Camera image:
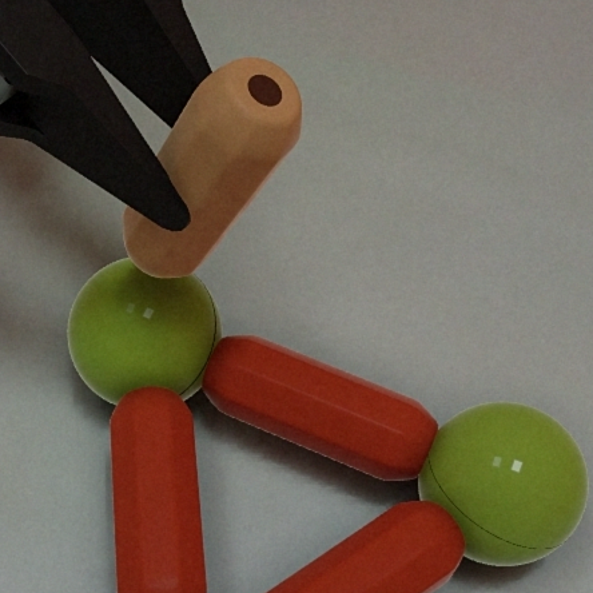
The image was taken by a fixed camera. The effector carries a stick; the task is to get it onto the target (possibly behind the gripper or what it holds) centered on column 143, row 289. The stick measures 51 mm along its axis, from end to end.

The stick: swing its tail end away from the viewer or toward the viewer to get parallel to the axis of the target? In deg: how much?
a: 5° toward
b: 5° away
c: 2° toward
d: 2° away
b
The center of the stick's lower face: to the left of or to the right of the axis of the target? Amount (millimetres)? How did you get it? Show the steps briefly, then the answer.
Leading end at (156, 250), target at (143, 289)
Gap along the axis ≈ 13.7 mm
Pushed straight on, it lands at (156, 289)
Its miss has a component of 12.5 px to the right
Scale that way ≈ 4.78 px/mm
Offset = 12.5 / 4.78 = 2.6 mm
Answer: 2.6 mm right
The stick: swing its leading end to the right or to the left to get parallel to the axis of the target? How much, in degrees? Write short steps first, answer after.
Leading end at (156, 250)
50 mm back along its center line: (263, 92)
If it were straight, that would be at (153, 55)
The difference has a component of 109.2 px to the right
At about 6.38 px/mm, that's 109.2 / 6.38 = 17.1 mm
Its tail end leans asin(17.1 / 50) = 20° that way, so its leading end points to the left
Answer: 20° right
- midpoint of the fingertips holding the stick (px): (215, 201)
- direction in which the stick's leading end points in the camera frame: [-0.39, 0.37, 0.85]
